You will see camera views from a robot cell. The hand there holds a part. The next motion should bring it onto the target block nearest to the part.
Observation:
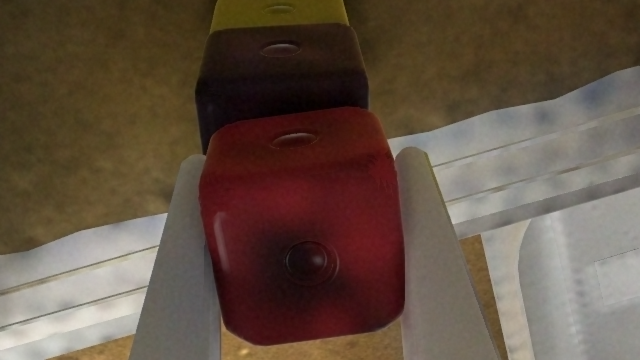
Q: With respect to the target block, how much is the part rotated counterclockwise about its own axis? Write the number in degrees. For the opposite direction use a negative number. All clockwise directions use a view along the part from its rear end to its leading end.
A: 5
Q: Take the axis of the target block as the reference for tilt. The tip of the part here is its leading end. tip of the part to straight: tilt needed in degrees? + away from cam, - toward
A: -7°
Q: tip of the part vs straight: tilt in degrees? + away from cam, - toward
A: +7°
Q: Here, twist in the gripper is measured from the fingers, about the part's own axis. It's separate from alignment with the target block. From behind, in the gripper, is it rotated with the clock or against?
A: against
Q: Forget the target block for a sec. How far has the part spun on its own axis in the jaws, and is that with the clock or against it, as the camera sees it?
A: 6 degrees against the clock
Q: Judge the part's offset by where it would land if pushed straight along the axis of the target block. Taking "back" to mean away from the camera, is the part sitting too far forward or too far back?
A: too far back
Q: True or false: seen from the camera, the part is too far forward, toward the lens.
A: False
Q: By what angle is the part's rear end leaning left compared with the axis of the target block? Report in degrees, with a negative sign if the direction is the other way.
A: 0
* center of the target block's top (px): (285, 159)
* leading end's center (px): (303, 185)
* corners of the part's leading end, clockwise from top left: (212, 122), (373, 100), (388, 243), (239, 263)
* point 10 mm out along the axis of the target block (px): (285, 183)
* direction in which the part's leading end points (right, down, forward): [-0.04, -0.39, 0.92]
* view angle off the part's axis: 24 deg
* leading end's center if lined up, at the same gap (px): (285, 169)
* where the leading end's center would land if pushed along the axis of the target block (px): (303, 174)
